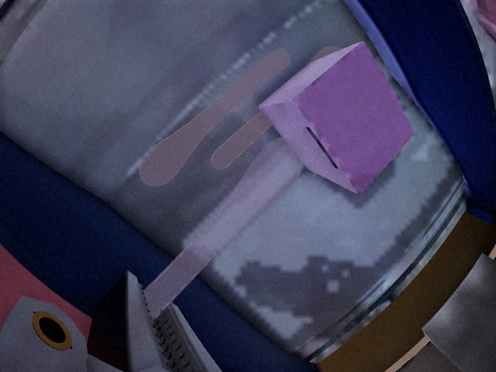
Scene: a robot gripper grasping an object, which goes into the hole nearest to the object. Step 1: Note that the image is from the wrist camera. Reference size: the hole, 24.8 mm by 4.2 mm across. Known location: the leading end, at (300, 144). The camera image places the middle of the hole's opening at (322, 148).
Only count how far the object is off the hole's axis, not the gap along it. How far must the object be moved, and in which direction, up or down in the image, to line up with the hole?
8 mm down

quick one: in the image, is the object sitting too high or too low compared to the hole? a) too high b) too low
a

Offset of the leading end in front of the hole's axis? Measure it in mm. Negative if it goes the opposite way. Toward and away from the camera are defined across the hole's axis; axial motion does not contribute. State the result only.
0

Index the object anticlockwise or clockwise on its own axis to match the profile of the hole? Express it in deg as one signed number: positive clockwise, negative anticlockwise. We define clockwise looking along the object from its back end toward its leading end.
-12

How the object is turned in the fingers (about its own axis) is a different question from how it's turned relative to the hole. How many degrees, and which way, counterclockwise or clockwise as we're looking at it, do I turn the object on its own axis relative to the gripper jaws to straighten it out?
7 degrees counterclockwise

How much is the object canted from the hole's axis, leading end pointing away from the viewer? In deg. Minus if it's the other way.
18

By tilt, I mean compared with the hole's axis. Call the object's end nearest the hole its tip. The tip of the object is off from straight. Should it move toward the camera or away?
toward

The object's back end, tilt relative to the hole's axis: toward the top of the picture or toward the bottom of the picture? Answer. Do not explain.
down
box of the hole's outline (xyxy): [304, 126, 339, 169]
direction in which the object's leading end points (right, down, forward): [0.66, -0.70, 0.27]
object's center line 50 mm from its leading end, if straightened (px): (217, 221)
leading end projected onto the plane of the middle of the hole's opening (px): (310, 135)
